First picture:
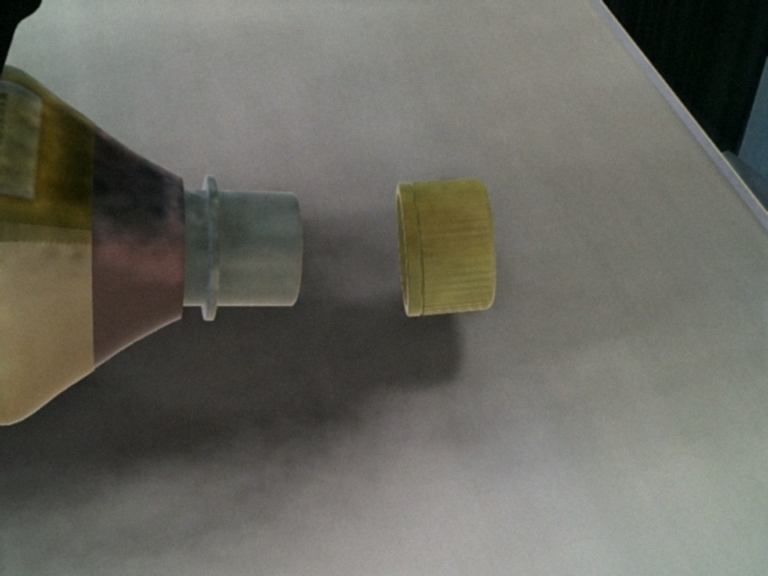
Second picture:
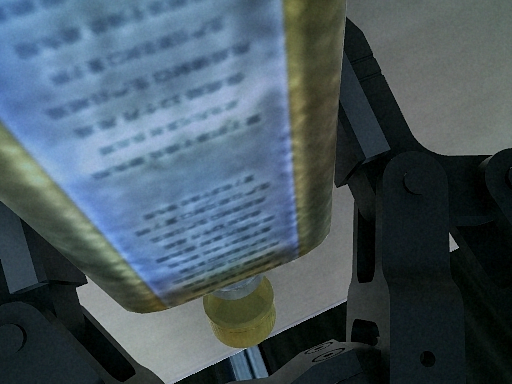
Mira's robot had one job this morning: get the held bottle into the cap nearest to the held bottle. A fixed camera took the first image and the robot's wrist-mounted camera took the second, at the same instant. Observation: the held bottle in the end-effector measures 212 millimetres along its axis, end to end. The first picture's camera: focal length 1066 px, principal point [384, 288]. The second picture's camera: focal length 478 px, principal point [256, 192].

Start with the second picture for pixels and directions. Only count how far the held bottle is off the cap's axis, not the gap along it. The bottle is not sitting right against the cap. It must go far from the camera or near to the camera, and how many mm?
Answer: Far from the camera, by 3 mm.
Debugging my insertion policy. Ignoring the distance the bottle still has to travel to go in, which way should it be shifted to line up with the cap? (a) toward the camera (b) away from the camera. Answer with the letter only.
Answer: b
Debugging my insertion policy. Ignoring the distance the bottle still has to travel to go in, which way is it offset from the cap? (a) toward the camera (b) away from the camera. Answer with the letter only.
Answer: a
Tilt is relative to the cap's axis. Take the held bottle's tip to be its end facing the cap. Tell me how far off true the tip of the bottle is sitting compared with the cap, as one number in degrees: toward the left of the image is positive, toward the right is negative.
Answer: -3.5°
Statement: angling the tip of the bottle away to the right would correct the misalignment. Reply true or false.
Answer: false
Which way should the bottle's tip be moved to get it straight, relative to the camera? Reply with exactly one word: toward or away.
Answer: toward
